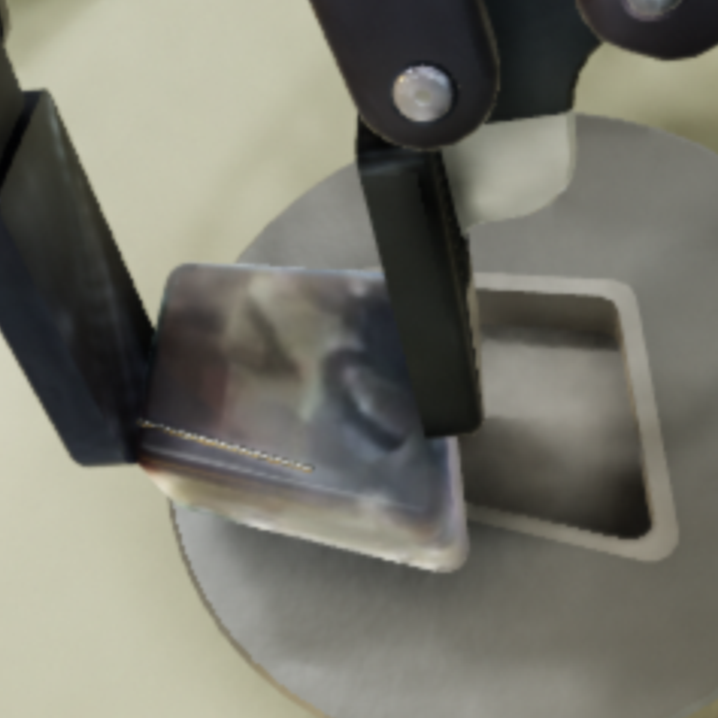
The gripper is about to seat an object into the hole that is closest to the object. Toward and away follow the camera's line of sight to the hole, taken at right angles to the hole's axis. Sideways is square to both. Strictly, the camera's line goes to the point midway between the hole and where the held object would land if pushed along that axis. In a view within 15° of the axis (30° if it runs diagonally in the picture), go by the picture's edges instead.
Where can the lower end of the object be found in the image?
(330, 442)

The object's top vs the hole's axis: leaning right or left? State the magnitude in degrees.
right, 1.7°

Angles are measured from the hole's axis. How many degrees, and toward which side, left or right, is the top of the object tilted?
1.7 degrees, right

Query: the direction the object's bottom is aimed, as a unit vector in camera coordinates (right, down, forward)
[0.16, 0.36, 0.92]

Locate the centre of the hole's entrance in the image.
(501, 403)

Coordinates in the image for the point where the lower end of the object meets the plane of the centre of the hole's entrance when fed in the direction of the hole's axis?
(339, 457)

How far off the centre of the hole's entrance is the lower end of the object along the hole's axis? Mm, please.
5 mm

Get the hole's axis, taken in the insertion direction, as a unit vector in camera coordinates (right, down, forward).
[0.17, 0.31, 0.94]
